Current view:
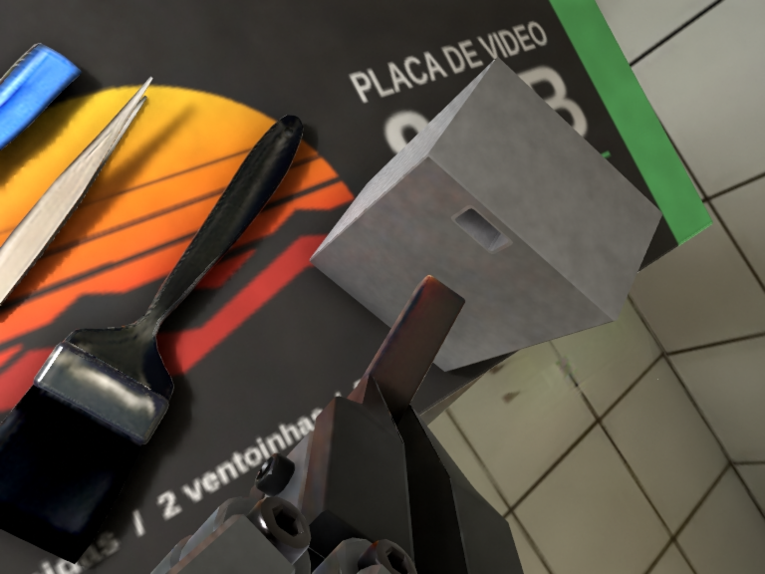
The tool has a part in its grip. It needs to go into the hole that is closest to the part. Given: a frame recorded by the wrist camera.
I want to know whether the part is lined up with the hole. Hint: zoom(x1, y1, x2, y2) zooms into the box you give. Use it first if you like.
zoom(280, 140, 550, 410)
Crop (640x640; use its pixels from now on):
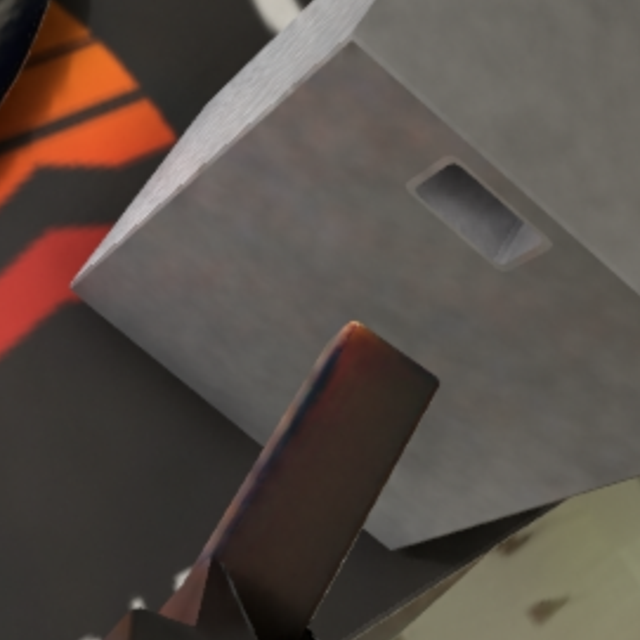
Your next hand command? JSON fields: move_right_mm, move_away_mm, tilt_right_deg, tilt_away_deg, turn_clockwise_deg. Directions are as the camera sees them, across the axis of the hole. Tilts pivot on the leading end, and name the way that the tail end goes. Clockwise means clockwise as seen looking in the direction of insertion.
{"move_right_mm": 0.3, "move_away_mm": -0.3, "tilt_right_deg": -1, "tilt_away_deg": 0, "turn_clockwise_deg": 7}
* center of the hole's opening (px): (477, 215)
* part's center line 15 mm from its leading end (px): (312, 488)
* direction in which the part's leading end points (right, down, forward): [0.47, -0.75, 0.47]
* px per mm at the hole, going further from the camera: 6.2
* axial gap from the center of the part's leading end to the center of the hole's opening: 19 mm
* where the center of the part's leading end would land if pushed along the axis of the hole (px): (474, 215)
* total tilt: 1°
